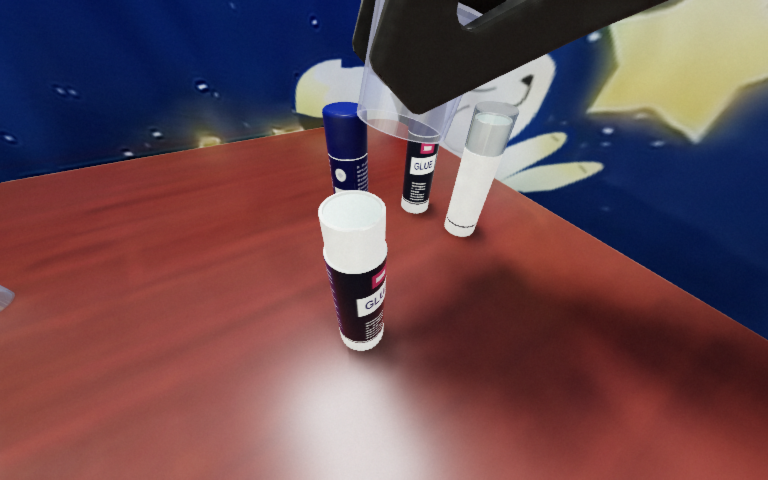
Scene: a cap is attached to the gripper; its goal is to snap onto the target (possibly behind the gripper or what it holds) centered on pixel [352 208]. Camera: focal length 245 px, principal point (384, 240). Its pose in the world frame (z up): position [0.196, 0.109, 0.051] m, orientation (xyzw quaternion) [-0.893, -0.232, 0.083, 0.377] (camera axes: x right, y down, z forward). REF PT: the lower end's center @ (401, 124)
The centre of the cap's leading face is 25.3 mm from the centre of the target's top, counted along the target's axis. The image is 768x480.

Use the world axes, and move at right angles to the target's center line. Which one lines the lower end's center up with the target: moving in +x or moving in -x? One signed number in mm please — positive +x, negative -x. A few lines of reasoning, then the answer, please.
Move right ≈ -14.8 mm, along [0.87, 0.50, 0.00]
Move away from the camera ≈ -4.5 mm, along [-0.50, 0.87, 0.00]
x: -14.8 × 0.87 + -4.5 × -0.5 = -10.6 mm
=> -10.6

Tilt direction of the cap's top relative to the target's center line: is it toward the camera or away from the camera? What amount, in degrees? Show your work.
Lower end at (401, 124)
10 mm back along its center line: (413, 83)
If it were straight, that would be at (404, 82)
The difference has a component of 0.8 px away from the camera
At about 1.07 px/mm, that's 0.8 / 1.07 = 0.7 mm
Its top leans asin(0.7 / 10) = 4° that way, so its lower end points toward the camera
=> 4° away

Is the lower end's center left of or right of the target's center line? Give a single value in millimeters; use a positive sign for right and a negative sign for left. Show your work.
Lower end at (401, 124), target at (352, 208)
Gap along the axis ≈ 25.3 mm
Pushed straight on, it lands at (395, 200)
Its miss has a component of 43.4 px right
Scale that way ≈ 2.94 px/mm
Offset = 43.4 / 2.94 = 14.8 mm
=> 14.8

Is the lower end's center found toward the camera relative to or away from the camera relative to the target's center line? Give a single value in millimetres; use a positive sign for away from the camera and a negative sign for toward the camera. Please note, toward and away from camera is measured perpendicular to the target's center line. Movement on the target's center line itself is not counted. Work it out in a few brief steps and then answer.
Lower end at (401, 124), target at (352, 208)
Gap along the axis ≈ 25.3 mm
Pushed straight on, it lands at (395, 200)
Its miss has a component of 7.9 px away from the camera
Scale that way ≈ 1.76 px/mm
Offset = 7.9 / 1.76 = 4.5 mm
=> 4.5

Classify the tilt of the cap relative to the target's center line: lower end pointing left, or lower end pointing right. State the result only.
left

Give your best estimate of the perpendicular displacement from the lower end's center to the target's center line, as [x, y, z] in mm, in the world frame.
[-10.5, -11.3, 0.0]

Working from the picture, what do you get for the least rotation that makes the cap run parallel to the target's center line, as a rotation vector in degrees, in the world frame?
[10, -9, 0]

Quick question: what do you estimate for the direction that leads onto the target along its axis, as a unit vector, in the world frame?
[0.00, 0.00, -1.00]

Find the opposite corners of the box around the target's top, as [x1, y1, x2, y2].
[318, 189, 386, 231]

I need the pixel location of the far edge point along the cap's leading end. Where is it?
(397, 113)

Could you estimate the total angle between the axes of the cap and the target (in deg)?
14
